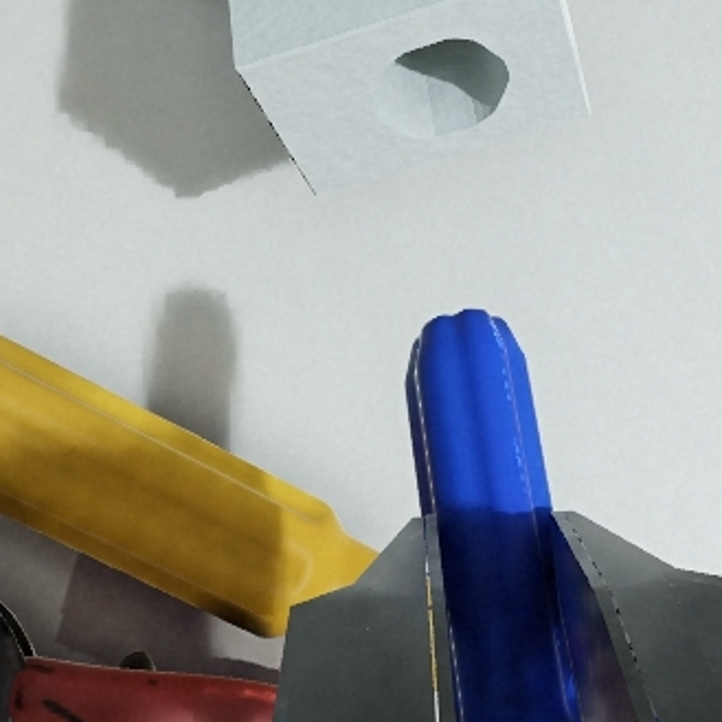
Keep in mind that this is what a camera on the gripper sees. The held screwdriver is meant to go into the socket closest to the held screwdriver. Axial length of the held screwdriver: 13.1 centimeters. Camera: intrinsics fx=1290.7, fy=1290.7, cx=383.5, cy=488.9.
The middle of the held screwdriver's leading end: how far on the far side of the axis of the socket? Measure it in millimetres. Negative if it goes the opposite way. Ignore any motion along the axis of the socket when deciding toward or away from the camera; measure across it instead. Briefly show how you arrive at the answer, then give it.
Leading end at (458, 327), socket at (440, 90)
Gap along the axis ≈ 32.5 mm
Pushed straight in, it lands at (423, 105)
Its miss has a component of 11.2 px away from the camera
Scale that way ≈ 5.34 px/mm
Offset = 11.2 / 5.34 = 2.1 mm
Answer: 2.1
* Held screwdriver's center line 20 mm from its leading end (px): (482, 484)
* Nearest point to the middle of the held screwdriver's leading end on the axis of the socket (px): (477, 314)
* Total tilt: 1°
